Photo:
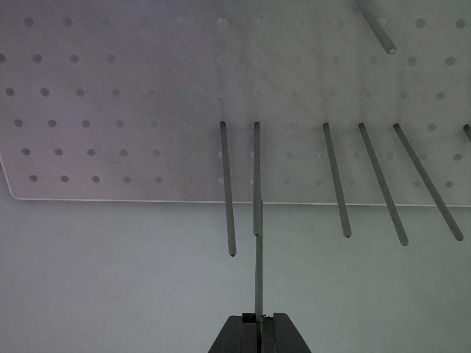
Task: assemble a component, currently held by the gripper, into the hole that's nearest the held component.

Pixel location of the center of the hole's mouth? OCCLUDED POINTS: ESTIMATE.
[254, 181]

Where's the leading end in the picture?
[259, 200]

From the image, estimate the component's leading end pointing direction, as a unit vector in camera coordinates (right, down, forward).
[0.05, -0.47, 0.88]

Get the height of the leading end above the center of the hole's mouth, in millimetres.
12.6

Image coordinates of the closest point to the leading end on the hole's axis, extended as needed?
[254, 206]

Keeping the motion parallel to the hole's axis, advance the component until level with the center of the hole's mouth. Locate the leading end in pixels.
[259, 175]

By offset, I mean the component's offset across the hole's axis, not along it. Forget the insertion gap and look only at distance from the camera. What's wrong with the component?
Too close to the camera.

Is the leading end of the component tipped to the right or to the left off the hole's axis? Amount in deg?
1° right

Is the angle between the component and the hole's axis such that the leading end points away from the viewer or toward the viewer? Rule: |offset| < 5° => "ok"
away

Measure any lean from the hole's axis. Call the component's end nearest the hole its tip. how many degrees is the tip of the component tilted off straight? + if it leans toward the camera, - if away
-6°
